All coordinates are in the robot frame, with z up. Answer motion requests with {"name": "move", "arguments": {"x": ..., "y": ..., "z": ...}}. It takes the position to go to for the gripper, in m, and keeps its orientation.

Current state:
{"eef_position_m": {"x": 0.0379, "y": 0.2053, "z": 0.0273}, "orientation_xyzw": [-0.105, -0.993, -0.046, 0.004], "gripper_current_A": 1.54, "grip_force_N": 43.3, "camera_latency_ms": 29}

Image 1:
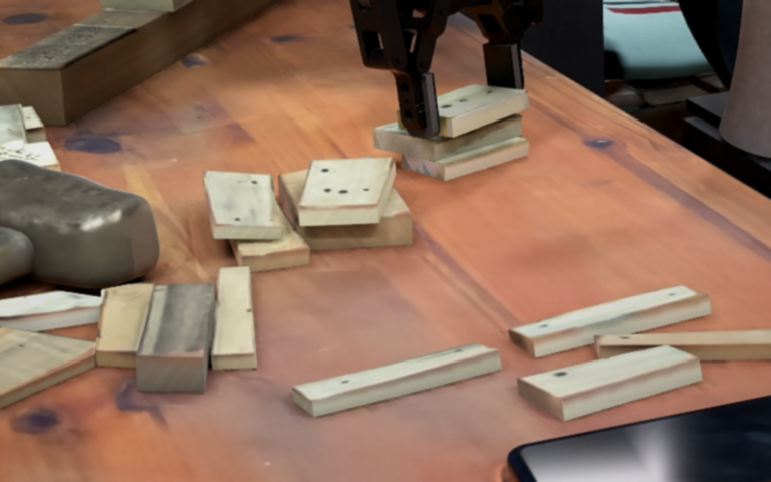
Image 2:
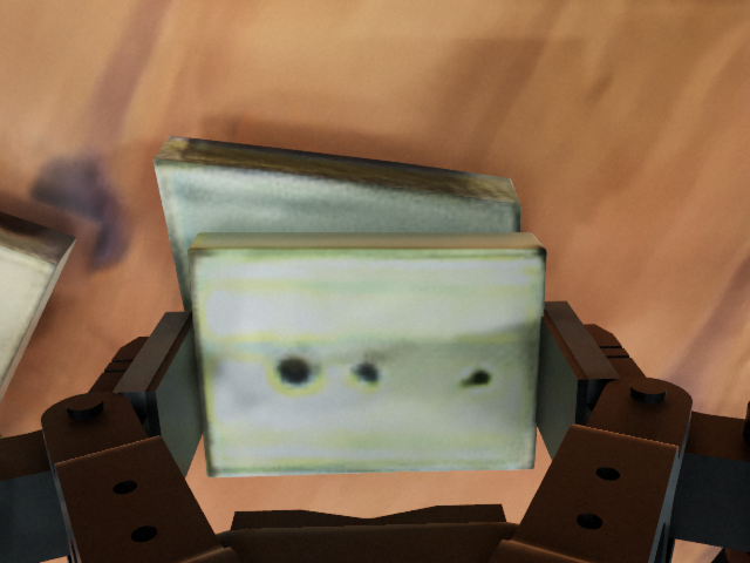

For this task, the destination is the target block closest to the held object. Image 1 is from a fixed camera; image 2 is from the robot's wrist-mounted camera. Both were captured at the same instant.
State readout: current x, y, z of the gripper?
{"x": 0.0379, "y": 0.2053, "z": 0.0273}
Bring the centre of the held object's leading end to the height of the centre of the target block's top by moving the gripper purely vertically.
{"name": "move", "arguments": {"x": 0.0379, "y": 0.2053, "z": 0.0248}}
